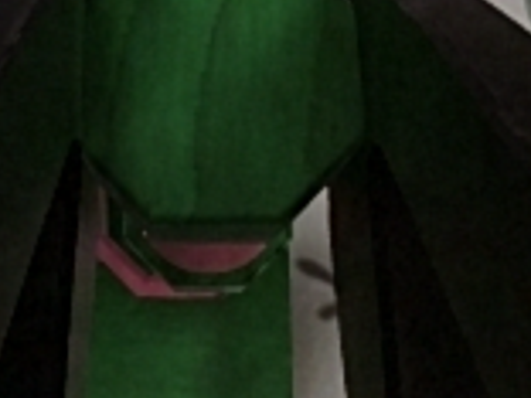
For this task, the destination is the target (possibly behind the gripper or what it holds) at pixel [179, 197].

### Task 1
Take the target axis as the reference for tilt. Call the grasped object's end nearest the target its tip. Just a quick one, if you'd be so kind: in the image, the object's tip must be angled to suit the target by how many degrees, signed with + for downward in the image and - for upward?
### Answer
-4°

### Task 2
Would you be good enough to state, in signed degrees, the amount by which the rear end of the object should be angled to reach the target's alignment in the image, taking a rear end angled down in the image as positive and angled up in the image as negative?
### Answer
+4°

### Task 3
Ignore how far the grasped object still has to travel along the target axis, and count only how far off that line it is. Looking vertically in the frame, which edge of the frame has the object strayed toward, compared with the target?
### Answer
The bottom edge

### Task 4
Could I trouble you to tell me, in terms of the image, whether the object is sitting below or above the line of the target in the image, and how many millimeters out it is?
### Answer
Below, 4.4 mm

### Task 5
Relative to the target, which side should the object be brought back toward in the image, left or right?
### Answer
Left

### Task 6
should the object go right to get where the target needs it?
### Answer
no

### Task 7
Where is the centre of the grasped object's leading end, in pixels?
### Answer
(208, 216)

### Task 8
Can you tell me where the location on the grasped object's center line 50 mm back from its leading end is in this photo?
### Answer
(213, 121)

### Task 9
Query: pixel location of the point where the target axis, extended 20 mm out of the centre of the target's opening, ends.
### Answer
(174, 178)

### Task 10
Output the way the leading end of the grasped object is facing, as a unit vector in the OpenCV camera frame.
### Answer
[-0.02, 0.37, 0.93]

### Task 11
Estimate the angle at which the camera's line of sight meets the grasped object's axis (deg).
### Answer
9°

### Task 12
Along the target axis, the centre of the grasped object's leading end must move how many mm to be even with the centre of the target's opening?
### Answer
Can't tell exactly when looking along the axis: roughly 9 to 24 mm. A look from the side would settle it.

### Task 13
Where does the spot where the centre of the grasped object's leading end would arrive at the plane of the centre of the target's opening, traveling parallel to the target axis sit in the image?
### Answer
(208, 225)
